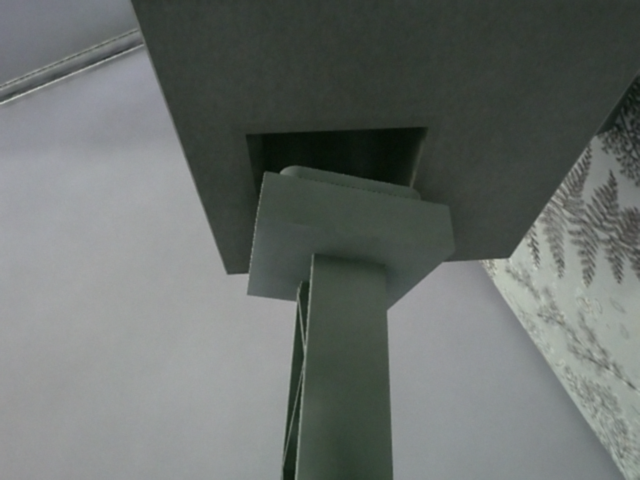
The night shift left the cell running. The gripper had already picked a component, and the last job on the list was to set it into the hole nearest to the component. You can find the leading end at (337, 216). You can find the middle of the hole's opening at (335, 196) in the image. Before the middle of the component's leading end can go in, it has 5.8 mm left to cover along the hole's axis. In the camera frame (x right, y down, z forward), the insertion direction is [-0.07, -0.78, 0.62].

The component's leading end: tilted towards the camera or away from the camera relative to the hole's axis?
towards
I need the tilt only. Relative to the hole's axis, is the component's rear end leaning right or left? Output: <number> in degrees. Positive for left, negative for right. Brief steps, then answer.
Leading end at (337, 216)
30 mm back along its center line: (331, 364)
If it were straight, that would be at (356, 356)
The difference has a component of 26.4 px left
At about 6.13 px/mm, that's 26.4 / 6.13 = 4.3 mm
Its rear end leans asin(4.3 / 30) = 8° that way, so its leading end points right
=> 8
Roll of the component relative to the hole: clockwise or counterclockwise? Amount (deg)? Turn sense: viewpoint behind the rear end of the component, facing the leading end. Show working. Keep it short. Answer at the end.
Across its leading end, its midline runs from (273, 204) to (397, 226)
Matched to the hole, that would run from (273, 213) to (401, 219)
So it's rolled about 12° clockwise
=> clockwise, 12°
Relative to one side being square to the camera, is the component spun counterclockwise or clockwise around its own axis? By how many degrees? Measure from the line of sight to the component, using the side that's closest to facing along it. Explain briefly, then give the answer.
Across its leading end, its midline runs from (273, 204) to (397, 226)
Square to the camera, that would run from (273, 213) to (402, 218)
So it's rolled about 14° clockwise
=> clockwise, 14°
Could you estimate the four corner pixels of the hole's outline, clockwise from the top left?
(245, 134), (428, 126), (398, 240), (266, 247)
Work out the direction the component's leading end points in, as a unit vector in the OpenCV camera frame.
[0.06, -0.86, 0.51]
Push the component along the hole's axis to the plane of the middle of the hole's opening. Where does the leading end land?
(334, 196)
